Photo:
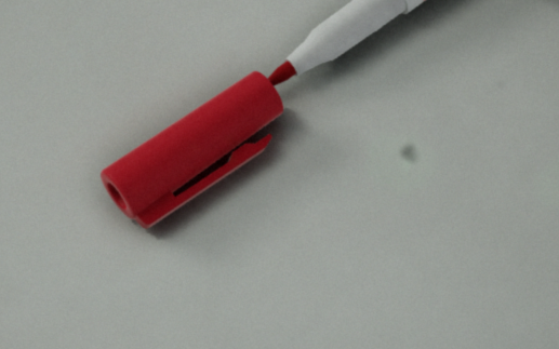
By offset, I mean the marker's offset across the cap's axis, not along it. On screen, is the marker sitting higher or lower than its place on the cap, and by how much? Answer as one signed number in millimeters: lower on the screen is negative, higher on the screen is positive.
+1.4 mm
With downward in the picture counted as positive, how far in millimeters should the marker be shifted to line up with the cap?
+1.4 mm
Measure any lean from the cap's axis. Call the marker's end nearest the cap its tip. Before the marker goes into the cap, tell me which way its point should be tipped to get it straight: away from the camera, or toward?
Toward
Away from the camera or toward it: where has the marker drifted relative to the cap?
Away from it
